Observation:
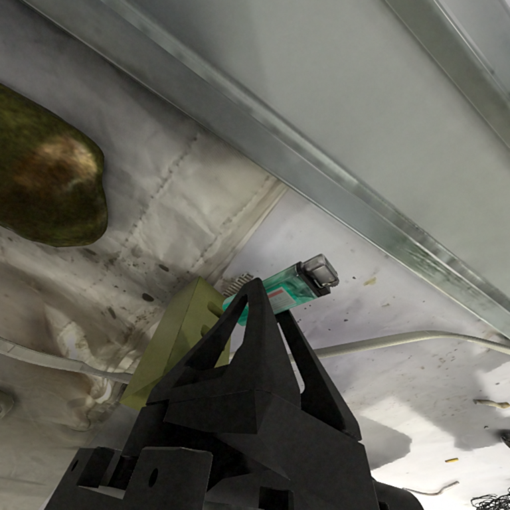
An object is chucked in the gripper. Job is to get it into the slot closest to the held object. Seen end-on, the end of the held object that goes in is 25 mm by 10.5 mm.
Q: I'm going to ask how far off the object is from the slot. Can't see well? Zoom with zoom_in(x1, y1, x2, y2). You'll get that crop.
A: zoom_in(130, 170, 360, 400)
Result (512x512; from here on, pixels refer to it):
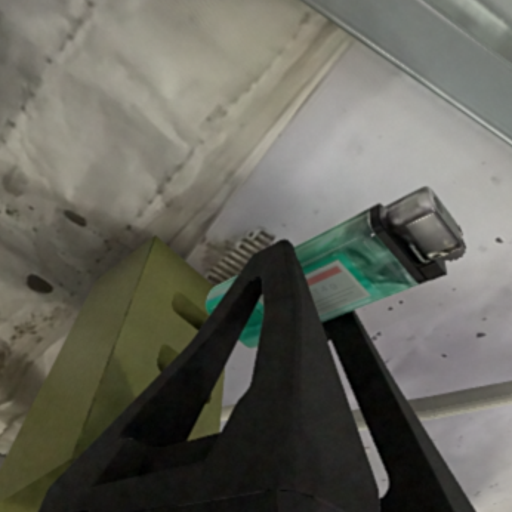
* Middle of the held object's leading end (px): (231, 319)
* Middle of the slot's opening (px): (186, 374)
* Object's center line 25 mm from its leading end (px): (287, 294)
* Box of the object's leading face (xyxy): [203, 288, 256, 348]
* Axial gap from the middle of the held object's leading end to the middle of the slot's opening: 26.0 mm
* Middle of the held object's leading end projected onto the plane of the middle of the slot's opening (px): (176, 354)
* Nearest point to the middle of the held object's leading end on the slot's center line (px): (242, 338)

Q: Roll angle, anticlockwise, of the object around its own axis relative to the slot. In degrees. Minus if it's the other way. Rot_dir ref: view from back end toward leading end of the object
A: -3

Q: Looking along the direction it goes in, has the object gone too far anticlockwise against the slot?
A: No

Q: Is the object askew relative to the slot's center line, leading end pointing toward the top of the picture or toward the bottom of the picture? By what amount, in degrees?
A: 7° up

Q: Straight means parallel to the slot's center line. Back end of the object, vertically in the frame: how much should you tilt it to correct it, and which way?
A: 7°, up

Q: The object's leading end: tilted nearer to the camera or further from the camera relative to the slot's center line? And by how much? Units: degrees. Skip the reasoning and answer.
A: 12° further

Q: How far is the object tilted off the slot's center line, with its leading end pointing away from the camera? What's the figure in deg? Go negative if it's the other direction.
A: 12

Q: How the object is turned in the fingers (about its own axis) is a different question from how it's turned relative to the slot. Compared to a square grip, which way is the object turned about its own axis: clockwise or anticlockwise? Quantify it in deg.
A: 6° clockwise

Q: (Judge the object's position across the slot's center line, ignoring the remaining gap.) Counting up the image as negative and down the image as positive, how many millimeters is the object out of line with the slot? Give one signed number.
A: -7.3 mm

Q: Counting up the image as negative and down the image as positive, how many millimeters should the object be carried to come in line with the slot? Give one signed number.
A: +7.3 mm
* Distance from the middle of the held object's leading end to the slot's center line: 7.3 mm
